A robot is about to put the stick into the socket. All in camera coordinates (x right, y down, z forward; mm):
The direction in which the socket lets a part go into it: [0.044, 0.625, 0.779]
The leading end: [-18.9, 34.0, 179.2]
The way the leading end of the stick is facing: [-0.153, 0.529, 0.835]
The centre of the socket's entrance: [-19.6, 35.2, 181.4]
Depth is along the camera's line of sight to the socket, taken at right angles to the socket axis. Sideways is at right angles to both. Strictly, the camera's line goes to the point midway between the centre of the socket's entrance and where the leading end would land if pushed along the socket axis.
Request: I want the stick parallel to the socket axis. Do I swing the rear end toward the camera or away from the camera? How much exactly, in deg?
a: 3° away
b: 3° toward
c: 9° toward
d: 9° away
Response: d

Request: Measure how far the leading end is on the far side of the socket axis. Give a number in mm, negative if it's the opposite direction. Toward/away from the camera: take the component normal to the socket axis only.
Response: -0.6

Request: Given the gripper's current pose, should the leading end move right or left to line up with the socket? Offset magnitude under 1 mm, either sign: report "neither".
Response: neither

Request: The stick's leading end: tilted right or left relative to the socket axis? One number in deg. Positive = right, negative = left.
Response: -9
